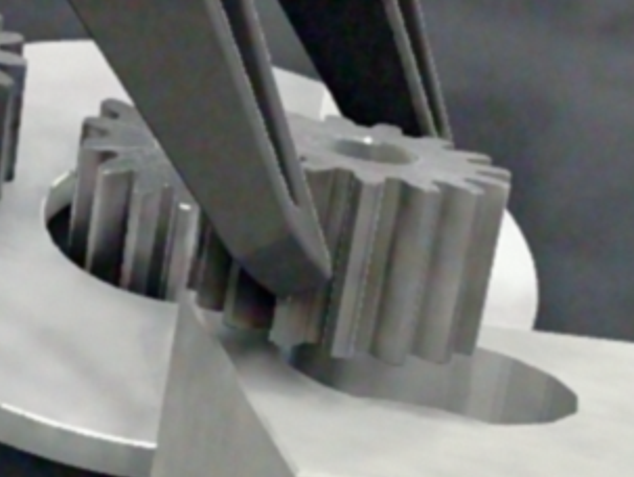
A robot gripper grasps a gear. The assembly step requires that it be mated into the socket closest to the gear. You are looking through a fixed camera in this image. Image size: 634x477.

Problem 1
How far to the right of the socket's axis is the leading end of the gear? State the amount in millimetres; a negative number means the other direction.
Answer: -15
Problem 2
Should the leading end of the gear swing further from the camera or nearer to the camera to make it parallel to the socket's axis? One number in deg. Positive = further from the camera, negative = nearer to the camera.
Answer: -1
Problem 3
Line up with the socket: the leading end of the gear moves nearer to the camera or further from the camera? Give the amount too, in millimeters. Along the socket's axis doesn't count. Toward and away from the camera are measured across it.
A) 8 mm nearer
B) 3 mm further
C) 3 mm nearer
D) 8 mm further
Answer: D
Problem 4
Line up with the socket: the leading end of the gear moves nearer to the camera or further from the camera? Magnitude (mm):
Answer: 8 mm further
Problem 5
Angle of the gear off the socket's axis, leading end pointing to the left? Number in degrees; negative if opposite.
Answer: 0
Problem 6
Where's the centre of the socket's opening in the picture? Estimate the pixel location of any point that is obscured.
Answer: (429, 373)
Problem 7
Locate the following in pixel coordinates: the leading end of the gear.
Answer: (334, 318)
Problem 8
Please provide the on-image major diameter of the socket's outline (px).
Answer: 305
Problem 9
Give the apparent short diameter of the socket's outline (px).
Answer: 80
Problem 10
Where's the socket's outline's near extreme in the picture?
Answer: (424, 416)
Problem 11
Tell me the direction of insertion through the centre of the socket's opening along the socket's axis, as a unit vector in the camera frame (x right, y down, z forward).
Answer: [-0.19, 0.92, 0.34]
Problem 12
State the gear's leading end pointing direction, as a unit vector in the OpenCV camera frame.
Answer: [-0.19, 0.92, 0.35]
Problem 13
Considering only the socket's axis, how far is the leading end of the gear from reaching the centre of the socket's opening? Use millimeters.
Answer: 8 mm
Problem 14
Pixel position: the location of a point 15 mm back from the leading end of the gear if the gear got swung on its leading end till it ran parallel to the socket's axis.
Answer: (353, 217)
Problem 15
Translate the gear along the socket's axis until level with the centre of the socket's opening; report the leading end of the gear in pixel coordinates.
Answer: (325, 368)
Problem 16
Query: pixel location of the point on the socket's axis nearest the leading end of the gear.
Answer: (439, 324)
